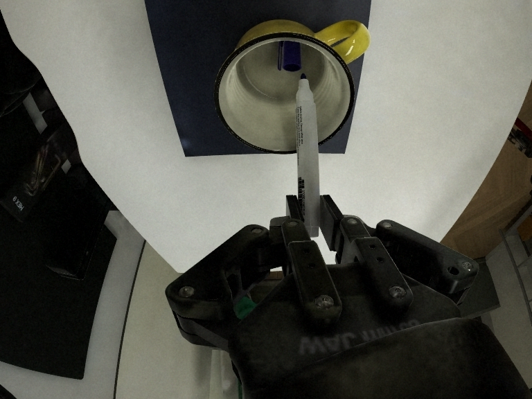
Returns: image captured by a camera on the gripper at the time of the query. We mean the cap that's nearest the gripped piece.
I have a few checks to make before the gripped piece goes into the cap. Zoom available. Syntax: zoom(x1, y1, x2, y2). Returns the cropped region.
zoom(260, 20, 360, 120)
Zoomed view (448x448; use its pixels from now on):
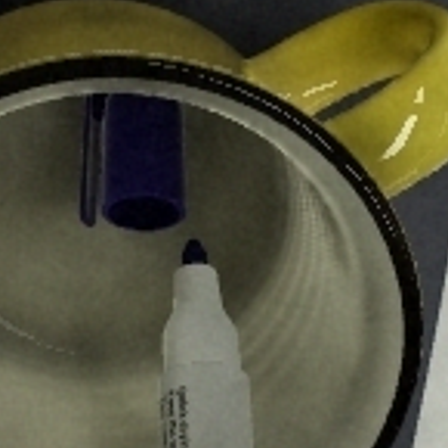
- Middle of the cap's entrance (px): (143, 213)
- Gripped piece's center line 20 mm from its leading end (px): (200, 337)
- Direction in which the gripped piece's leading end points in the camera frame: [0.00, -1.00, 0.09]
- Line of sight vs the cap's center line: 61.9°
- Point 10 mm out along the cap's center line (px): (143, 260)
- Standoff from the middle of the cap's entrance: 10.1 mm
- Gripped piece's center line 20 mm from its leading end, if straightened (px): (193, 343)
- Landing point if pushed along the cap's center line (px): (192, 190)
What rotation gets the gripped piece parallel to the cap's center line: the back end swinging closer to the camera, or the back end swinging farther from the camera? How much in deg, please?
7.4° farther
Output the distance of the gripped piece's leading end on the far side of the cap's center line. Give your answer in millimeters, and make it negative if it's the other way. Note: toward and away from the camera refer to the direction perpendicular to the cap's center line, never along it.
-9.4
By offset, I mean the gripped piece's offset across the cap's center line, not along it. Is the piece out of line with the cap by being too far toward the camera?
Yes
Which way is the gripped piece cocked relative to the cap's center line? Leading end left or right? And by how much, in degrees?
2.8° left
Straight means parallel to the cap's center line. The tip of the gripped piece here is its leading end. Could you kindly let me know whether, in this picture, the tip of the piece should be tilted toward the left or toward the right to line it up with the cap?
The tip should be tilted toward the right.
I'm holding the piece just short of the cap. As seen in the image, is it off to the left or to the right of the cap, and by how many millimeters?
To the right, 8.8 mm
